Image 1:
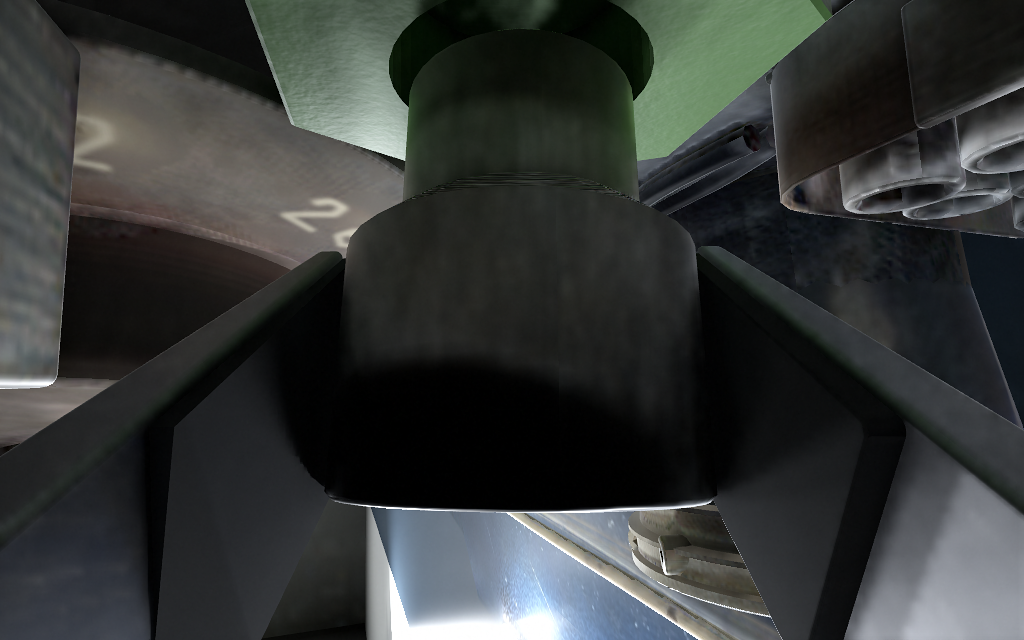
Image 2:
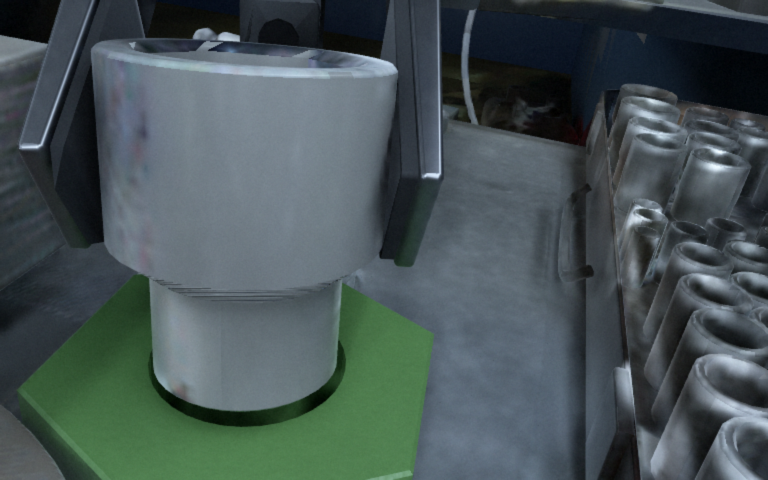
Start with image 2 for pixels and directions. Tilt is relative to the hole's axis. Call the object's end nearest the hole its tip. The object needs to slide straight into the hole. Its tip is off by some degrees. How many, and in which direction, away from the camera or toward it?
7.8 degrees, toward the camera.
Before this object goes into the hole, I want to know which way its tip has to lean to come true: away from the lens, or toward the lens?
Away from the lens
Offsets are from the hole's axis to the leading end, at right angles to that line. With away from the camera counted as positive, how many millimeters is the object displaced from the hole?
-4.6 mm
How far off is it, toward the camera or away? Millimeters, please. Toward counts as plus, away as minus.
+4.6 mm
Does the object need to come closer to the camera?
No.
